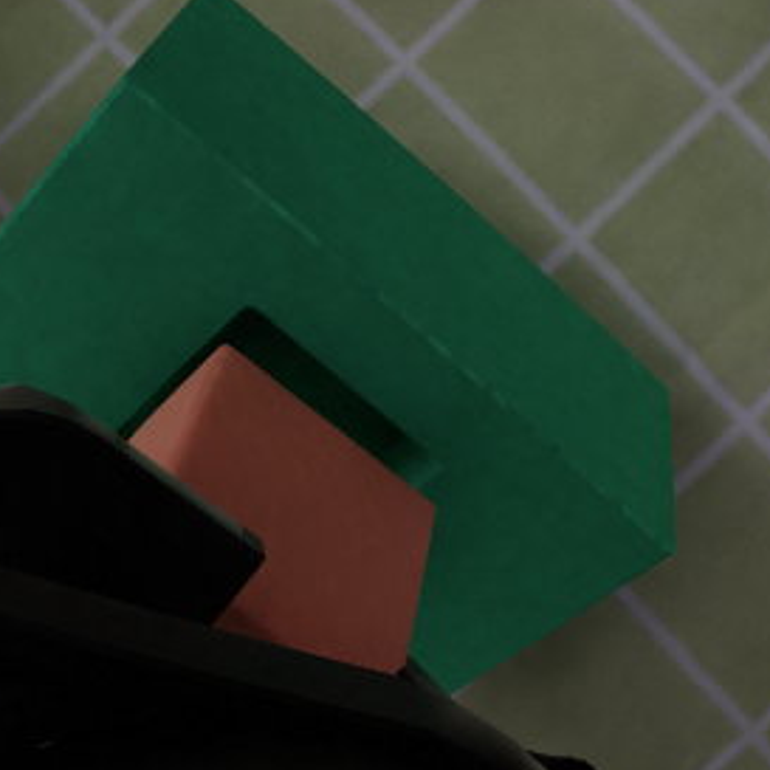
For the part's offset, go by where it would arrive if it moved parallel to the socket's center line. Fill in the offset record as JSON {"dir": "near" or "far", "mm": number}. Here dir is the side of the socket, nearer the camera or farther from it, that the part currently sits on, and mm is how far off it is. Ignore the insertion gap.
{"dir": "near", "mm": 7}
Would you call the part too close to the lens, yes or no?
Yes
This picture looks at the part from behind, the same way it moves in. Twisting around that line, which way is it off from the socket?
Counterclockwise.
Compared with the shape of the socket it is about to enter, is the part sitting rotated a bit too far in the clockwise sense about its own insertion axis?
No
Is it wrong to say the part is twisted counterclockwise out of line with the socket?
No
